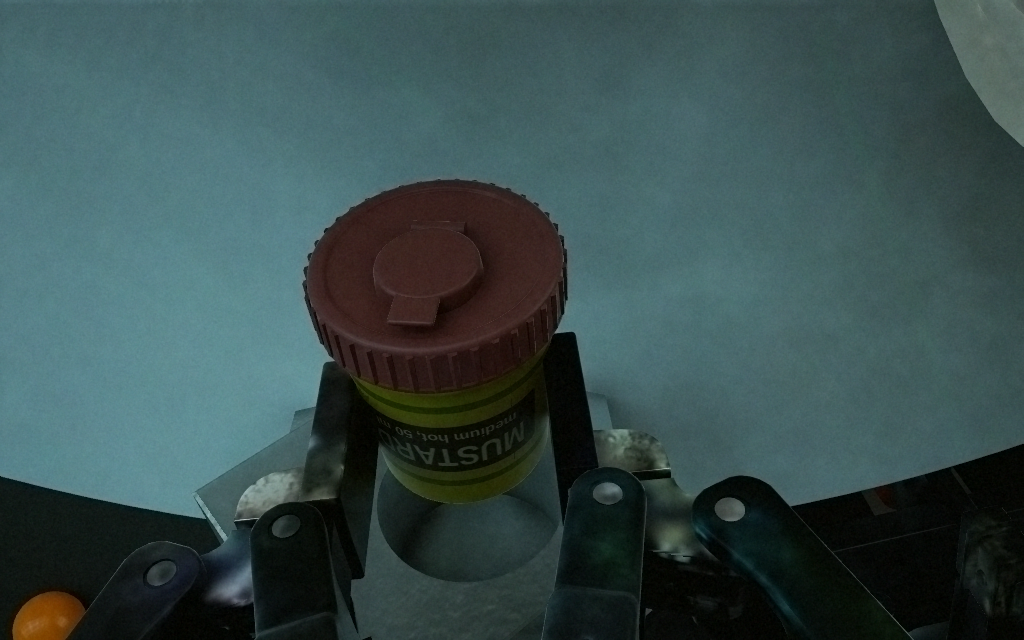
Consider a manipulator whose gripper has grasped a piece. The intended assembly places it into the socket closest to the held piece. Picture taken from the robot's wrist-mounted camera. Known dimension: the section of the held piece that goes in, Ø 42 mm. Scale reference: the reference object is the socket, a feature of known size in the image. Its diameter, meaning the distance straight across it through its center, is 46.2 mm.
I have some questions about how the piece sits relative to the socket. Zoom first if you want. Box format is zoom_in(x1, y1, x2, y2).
zoom_in(230, 130, 740, 640)
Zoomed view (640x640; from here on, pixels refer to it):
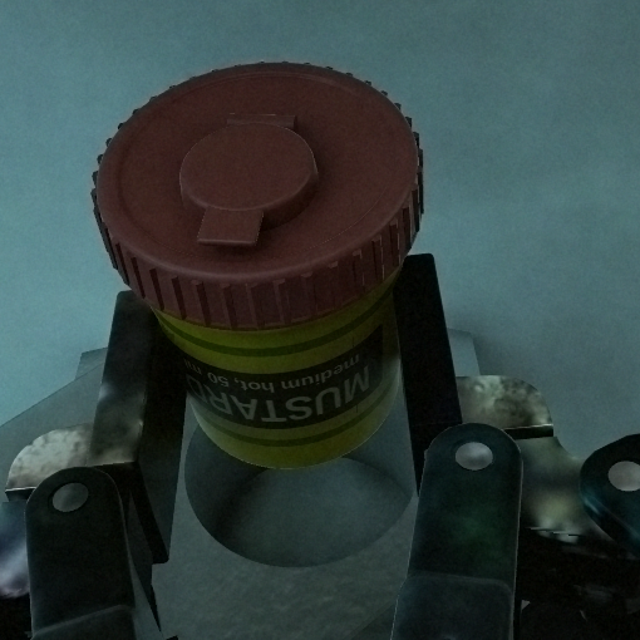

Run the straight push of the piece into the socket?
Yes. It's lined up and straight, so slide it straight in.

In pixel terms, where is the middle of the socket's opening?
(302, 458)

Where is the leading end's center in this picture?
(295, 382)

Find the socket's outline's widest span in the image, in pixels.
237 px

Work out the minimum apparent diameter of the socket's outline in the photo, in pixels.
200 px

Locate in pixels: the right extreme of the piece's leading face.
(397, 364)

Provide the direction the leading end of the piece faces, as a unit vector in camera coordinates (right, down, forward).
[0.07, 0.69, 0.72]

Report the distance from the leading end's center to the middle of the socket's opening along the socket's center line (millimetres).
23.6 mm

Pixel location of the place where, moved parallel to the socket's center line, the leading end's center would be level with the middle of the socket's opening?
(306, 453)
